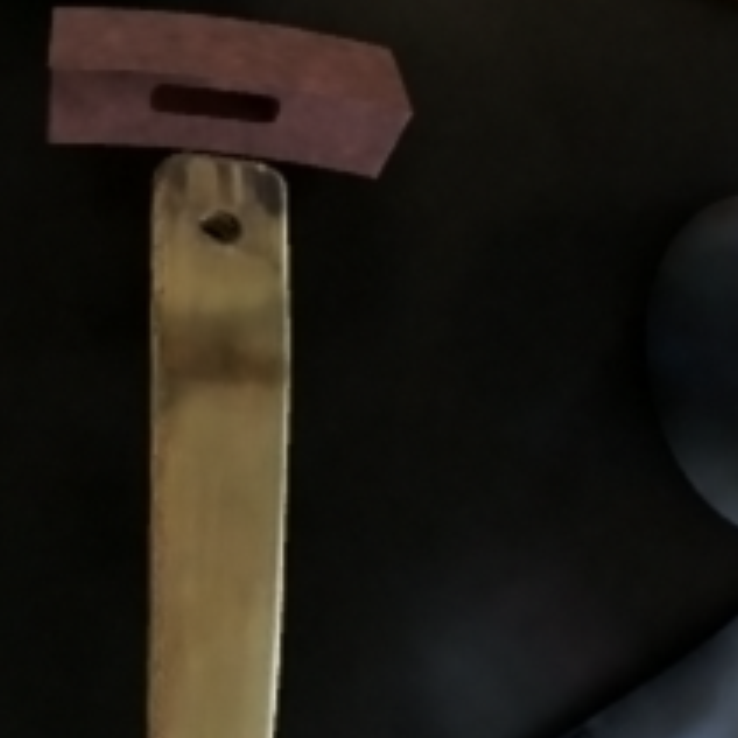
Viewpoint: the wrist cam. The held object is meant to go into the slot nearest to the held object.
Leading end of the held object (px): (221, 161)
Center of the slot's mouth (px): (215, 103)
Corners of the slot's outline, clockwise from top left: (151, 82), (285, 98), (275, 125), (146, 112)
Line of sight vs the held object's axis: 57°
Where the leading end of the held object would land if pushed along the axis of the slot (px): (214, 104)
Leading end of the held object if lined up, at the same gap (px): (222, 161)
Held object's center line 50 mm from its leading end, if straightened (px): (238, 355)

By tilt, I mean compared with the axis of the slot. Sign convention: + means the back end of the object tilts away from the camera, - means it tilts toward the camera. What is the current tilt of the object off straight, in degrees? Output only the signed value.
+15

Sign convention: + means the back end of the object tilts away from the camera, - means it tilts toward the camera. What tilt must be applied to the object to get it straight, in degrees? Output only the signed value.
-15

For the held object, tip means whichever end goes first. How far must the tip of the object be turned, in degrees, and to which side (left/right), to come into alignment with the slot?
4 degrees, left
